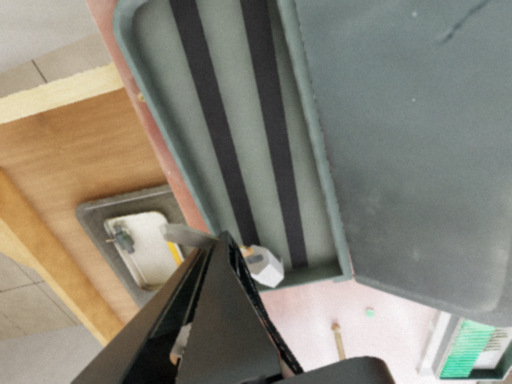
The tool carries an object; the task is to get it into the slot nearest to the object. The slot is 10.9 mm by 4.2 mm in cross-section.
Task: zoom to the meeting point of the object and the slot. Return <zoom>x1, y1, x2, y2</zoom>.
<zoom>210, 220, 310, 320</zoom>
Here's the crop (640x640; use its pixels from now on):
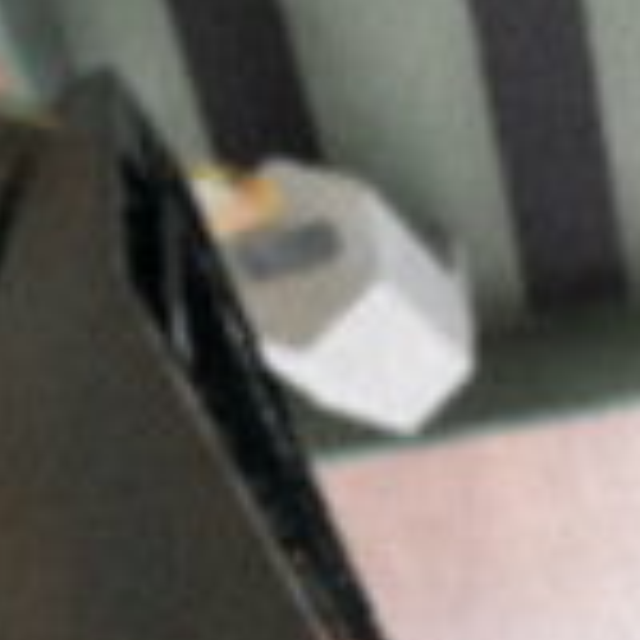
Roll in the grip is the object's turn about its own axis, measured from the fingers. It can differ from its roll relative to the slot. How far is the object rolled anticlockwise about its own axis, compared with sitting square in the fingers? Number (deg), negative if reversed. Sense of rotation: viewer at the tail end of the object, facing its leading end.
1
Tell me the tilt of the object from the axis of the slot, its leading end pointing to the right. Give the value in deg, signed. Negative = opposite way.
-3
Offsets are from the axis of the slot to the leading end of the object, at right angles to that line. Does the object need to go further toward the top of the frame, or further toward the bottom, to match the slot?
Further toward the bottom
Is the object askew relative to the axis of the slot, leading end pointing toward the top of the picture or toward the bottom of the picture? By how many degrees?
13° up
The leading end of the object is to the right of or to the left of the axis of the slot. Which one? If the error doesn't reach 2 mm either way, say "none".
left
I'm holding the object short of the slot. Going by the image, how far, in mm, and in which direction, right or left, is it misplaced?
5 mm, left
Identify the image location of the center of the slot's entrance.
(287, 252)
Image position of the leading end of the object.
(232, 214)
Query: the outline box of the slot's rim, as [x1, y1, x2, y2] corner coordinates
[232, 221, 343, 284]
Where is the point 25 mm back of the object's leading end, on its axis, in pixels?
(143, 188)
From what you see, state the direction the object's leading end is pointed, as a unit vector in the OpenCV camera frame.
[0.26, 0.30, 0.92]
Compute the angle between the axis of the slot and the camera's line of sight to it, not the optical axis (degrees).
25
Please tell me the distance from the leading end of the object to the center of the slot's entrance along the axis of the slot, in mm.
1
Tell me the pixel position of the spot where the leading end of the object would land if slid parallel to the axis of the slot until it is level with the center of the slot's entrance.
(237, 218)
